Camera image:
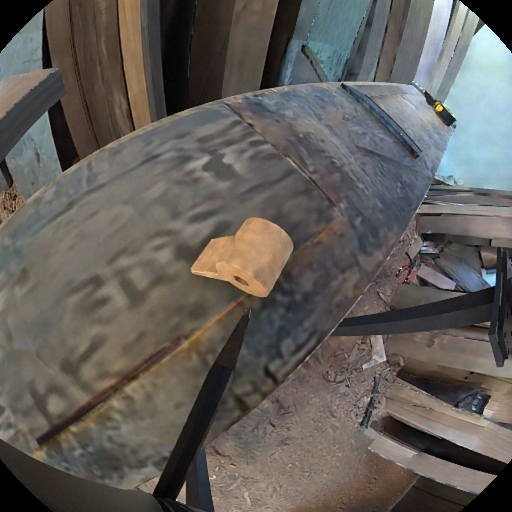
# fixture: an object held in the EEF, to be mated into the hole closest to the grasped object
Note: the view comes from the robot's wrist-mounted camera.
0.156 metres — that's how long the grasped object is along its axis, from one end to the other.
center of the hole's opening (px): [241, 280]
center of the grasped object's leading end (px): [249, 308]
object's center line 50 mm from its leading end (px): [186, 449]
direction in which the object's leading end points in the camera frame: [0.36, -0.80, 0.48]
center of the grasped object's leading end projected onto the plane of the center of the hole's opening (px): [259, 291]
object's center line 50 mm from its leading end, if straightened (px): [171, 436]
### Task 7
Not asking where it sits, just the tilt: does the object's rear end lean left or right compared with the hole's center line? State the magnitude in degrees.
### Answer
right, 7°
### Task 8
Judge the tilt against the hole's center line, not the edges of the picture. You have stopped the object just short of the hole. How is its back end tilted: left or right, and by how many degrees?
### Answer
Right, 7°
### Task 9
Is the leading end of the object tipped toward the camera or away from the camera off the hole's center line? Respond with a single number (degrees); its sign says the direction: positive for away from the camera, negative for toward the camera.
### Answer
5
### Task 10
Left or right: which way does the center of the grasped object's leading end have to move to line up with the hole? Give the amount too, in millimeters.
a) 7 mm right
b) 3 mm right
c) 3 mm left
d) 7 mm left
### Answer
d
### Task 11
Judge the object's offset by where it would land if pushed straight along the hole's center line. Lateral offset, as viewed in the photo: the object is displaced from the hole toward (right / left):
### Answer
Right
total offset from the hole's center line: 7 mm
